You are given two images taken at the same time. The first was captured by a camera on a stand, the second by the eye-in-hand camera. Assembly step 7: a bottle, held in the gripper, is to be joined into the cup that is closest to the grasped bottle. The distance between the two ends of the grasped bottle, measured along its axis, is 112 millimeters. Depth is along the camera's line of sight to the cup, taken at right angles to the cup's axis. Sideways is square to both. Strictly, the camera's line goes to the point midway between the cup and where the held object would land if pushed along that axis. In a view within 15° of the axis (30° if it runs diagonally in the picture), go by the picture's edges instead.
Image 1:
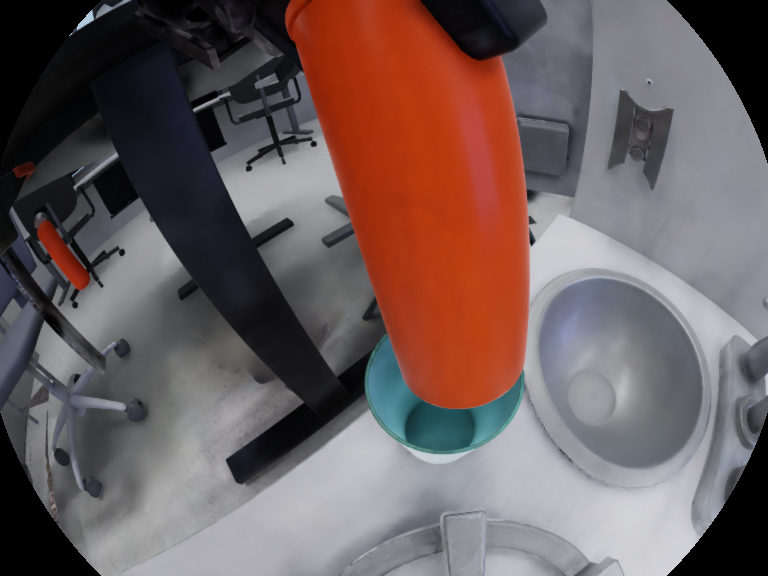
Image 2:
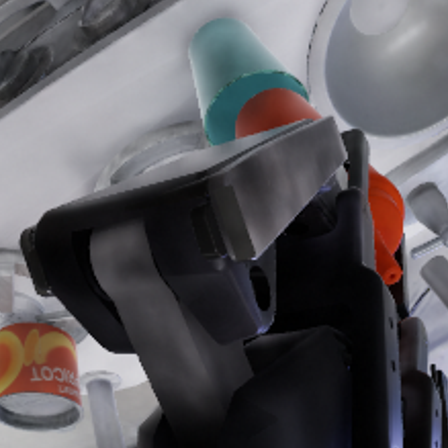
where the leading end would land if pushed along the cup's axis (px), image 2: [269, 116]
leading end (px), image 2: [274, 126]
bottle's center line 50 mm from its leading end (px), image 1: [431, 171]
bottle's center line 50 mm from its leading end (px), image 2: [312, 176]
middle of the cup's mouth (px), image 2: [258, 118]
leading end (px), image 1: [462, 357]
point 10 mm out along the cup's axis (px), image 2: [265, 131]
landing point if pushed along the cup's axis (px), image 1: [460, 368]
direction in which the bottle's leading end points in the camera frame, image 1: [0.26, 0.82, 0.50]
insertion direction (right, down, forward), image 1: [0.15, 0.69, 0.71]
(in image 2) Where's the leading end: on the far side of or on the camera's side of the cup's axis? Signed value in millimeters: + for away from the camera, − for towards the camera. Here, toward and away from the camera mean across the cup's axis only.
2.2
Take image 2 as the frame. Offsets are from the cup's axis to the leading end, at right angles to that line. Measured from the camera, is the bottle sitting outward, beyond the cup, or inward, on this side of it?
Outward
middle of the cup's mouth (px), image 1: [445, 373]
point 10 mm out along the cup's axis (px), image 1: [446, 357]
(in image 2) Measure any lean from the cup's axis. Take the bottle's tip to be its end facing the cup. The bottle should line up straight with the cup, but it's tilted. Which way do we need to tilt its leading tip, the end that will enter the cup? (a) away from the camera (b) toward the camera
b
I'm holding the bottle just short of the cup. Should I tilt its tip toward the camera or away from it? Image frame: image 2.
Toward the camera.
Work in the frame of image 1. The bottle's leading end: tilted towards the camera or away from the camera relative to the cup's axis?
towards
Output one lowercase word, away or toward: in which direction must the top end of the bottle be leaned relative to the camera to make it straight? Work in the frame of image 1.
toward
